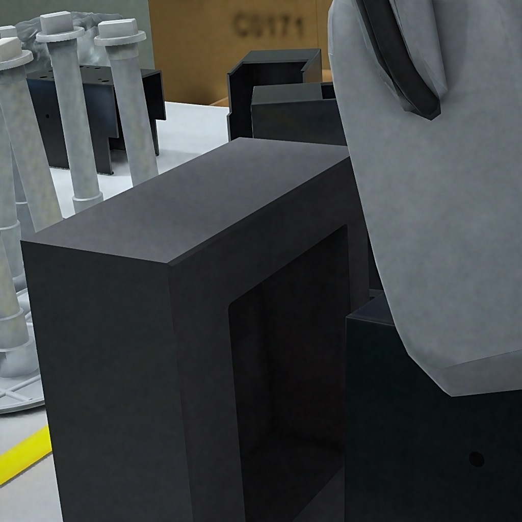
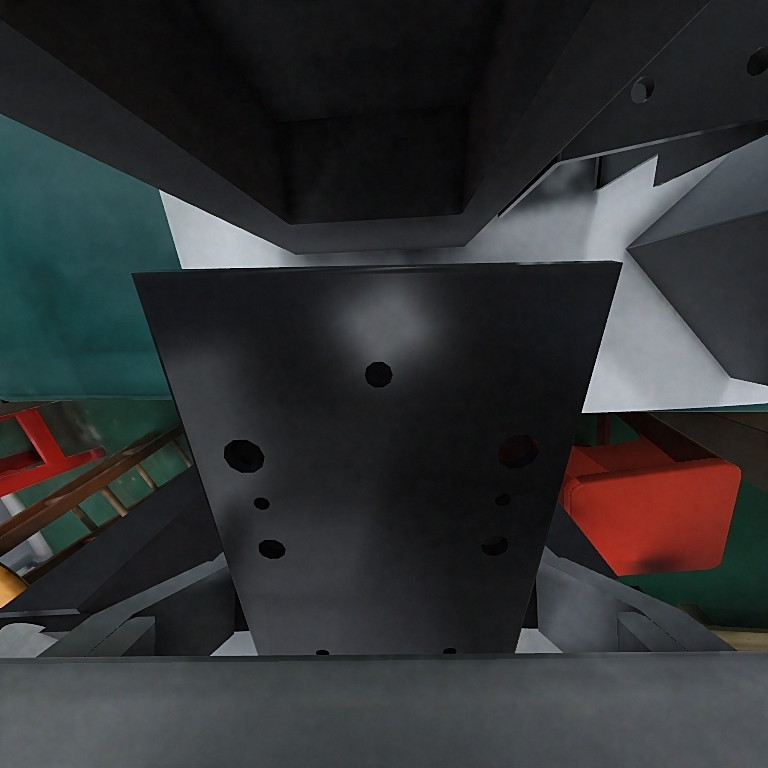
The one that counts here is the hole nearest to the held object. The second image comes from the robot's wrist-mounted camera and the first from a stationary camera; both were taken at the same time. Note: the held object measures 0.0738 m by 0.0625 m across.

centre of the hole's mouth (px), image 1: x=300, y=387
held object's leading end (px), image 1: x=394, y=407
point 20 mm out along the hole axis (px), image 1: x=364, y=401
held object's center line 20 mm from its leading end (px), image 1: x=462, y=422
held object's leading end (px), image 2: x=379, y=286
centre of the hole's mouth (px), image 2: x=350, y=159
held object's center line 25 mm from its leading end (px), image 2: x=381, y=374
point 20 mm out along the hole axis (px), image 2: x=356, y=258
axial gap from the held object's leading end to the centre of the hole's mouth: 26.4 mm
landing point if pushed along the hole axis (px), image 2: x=376, y=165
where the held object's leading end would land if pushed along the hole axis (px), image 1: x=309, y=389

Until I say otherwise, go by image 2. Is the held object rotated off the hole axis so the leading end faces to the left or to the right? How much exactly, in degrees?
0°

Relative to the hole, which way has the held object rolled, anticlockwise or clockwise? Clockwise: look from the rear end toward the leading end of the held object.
clockwise

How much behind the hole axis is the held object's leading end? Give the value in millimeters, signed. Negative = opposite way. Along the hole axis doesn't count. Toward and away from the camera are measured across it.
2.4

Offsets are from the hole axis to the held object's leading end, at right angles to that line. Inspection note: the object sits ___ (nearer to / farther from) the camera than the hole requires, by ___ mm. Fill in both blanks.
Farther from, 2.4 mm

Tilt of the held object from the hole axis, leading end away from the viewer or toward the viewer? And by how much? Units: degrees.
0°

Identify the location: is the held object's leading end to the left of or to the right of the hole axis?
right

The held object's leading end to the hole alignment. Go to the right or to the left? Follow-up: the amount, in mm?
5.8 mm left

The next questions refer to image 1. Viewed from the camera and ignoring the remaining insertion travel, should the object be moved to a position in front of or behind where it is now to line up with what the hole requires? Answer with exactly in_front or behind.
in_front

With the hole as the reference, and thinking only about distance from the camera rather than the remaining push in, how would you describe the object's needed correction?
Closer to the camera

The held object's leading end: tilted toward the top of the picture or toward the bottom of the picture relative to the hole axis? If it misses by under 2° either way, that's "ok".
ok
